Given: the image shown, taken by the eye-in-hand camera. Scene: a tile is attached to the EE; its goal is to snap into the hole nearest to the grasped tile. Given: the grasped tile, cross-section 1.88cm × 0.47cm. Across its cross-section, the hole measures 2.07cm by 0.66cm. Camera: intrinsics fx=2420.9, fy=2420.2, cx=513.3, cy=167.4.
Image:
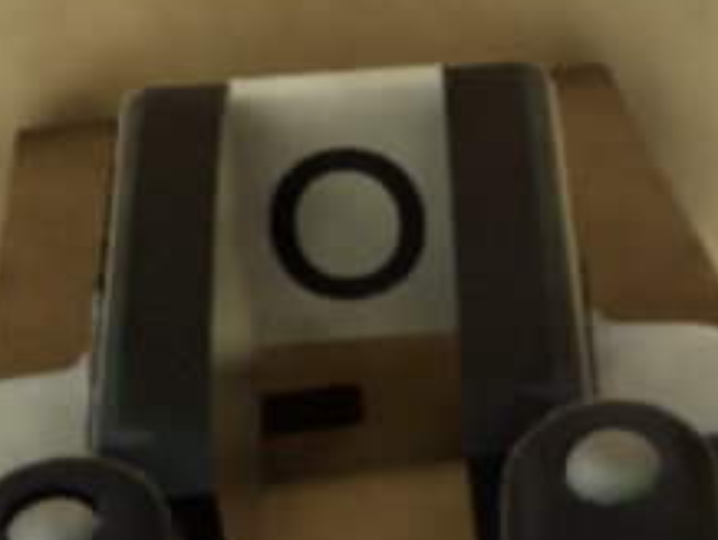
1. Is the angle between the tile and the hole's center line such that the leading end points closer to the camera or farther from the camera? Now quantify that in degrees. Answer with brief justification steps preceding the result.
Leading end at [358, 328]
10 mm back along its center line: [345, 199]
If it were straight, that would be at [344, 200]
The difference has a component of 0.8 px farther from the camera
At about 5.41 px/mm, that's 0.8 / 5.41 = 0.1 mm
Its rear end leans asin(0.1 / 10) = 1° that way, so its leading end points closer to the camera
Answer: closer, 1°
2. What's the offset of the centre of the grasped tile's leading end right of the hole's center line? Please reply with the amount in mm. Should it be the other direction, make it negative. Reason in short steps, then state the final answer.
Leading end at [358, 328], hole at [220, 420]
Gap along the axis ≈ 5.3 mm
Pushed straight in, it lands at [365, 393]
Its miss has a component of 146.7 px right
Scale that way ≈ 13.96 px/mm
Offset = 146.7 / 13.96 = 10.5 mm
Answer: 10.5
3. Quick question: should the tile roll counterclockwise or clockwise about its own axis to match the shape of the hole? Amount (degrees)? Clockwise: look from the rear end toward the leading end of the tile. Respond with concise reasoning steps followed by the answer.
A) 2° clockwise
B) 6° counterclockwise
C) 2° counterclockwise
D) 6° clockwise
Across its leading end, its midline runs from [227, 338] to [488, 318]
Matched to the hole, that would run from [227, 344] to [487, 313]
So it's rolled about 6° clockwise
Answer: B
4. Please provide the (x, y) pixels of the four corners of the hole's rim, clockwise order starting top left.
[76, 418], [360, 382], [368, 423], [73, 461]
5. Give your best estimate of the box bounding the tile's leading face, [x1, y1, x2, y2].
[225, 305, 489, 352]
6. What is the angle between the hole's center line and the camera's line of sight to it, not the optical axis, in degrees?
63°
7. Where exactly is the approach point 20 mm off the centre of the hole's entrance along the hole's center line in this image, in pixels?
[186, 162]
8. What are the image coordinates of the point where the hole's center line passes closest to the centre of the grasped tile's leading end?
[212, 355]
